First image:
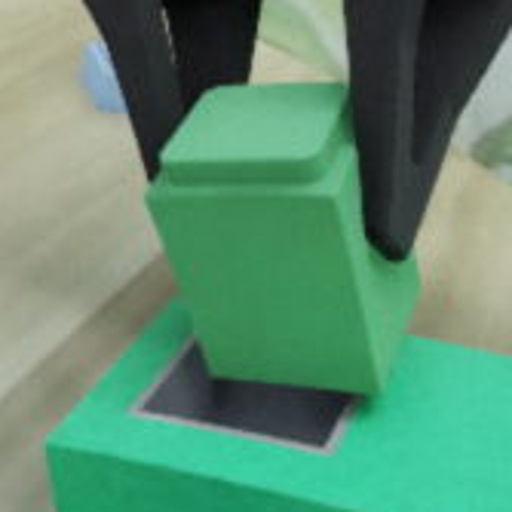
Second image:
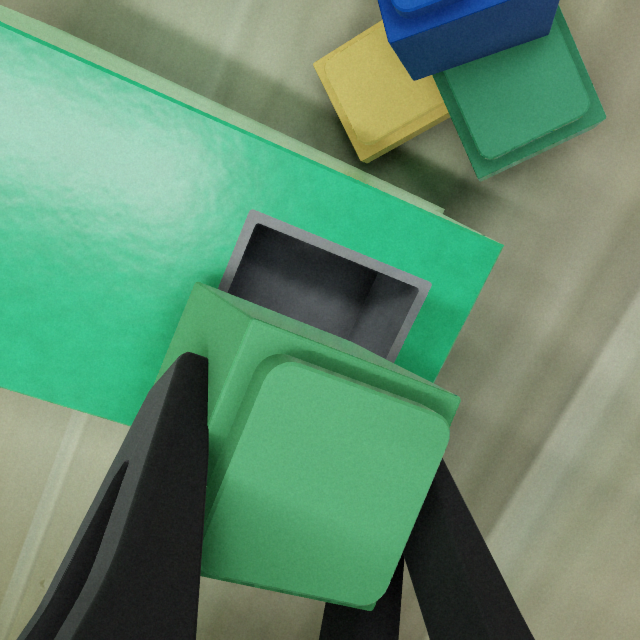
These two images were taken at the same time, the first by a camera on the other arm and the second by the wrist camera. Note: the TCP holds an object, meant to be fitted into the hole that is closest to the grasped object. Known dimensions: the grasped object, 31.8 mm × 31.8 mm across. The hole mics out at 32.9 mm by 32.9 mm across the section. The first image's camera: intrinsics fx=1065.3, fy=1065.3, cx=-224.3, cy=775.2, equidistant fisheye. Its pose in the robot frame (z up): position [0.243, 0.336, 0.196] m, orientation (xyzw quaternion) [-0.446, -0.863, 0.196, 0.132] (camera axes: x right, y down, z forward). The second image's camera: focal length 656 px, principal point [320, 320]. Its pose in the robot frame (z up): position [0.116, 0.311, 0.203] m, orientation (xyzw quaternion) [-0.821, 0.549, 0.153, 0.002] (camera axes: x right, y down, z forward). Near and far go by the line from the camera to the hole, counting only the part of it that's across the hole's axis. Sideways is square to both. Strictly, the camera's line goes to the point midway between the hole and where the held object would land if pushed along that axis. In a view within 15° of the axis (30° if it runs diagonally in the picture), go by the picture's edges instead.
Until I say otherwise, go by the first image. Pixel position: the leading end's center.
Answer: [319, 332]
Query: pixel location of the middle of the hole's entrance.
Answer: [260, 381]
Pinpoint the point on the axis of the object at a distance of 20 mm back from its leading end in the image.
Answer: [294, 238]
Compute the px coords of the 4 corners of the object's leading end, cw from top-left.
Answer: [266, 277], [423, 288], [381, 399], [210, 380]
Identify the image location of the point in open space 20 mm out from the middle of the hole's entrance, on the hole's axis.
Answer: [253, 277]
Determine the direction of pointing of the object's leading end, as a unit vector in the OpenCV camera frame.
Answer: [0.51, 0.51, 0.69]
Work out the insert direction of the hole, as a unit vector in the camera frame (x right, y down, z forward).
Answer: [0.30, 0.64, 0.71]
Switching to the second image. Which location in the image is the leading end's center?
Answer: [243, 393]
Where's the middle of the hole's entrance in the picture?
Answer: [305, 337]
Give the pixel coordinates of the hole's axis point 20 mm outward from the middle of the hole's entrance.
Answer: [322, 380]
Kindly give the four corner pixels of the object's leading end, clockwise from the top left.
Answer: [195, 280], [351, 341], [287, 495], [125, 451]
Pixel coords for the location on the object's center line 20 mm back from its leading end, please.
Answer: [275, 429]
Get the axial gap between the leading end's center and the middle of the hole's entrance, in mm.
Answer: 5.0
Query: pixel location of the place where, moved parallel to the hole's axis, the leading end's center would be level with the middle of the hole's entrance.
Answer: [242, 382]
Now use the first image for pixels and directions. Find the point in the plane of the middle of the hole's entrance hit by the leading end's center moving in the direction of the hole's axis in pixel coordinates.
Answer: [320, 356]
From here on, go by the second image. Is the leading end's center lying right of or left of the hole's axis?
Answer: left
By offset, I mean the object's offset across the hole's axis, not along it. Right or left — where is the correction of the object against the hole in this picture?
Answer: Right
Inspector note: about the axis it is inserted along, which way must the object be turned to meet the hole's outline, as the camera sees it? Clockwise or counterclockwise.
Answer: counterclockwise
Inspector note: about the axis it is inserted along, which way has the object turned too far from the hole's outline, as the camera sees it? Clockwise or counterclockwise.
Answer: clockwise
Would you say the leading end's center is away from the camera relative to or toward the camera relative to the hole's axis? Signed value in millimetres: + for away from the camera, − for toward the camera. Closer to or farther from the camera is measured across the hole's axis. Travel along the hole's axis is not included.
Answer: 6.0
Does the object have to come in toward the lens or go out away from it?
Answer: in
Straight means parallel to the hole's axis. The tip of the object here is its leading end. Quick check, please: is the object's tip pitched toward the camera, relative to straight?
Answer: No
